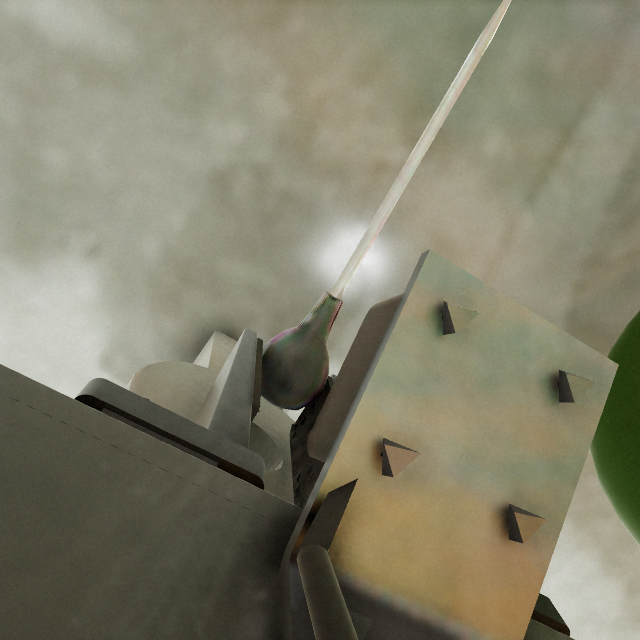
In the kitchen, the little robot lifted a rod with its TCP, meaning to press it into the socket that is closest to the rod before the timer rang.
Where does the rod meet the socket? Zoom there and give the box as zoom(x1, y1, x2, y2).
zoom(140, 210, 510, 580)
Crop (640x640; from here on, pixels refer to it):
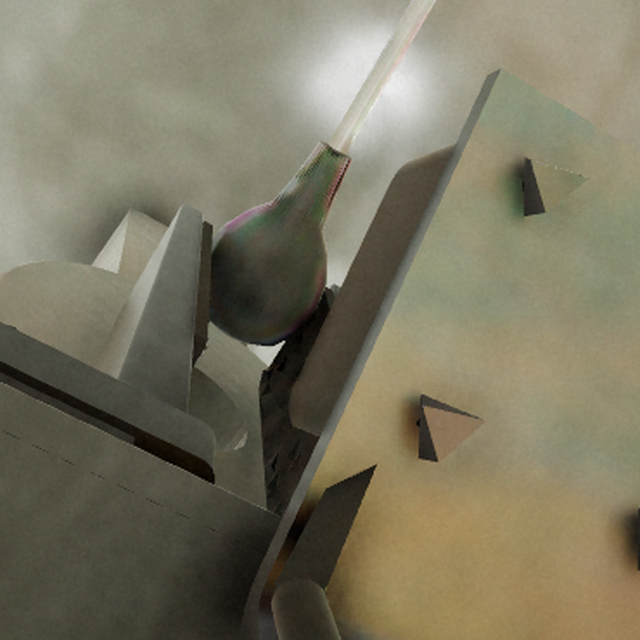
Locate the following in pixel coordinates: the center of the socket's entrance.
(185, 396)
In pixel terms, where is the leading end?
(230, 331)
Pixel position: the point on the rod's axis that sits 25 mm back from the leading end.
(304, 204)
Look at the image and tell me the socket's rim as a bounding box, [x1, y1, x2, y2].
[121, 347, 247, 450]
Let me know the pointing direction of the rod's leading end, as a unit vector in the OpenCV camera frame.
[-0.50, 0.85, 0.15]
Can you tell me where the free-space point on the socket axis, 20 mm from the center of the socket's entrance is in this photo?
(253, 305)
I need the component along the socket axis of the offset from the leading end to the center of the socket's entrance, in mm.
13.5
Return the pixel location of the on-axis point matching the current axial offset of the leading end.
(230, 335)
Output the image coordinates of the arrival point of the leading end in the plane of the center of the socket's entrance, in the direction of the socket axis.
(185, 391)
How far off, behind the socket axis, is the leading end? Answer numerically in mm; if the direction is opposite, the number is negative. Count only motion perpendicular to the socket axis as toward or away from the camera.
1.7
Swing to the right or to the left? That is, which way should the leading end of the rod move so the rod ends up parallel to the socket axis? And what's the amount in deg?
6 degrees left
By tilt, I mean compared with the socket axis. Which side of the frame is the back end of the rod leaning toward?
Left
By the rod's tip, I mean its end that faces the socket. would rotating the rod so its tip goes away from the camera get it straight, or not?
yes
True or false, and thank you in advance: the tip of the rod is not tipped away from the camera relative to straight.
True
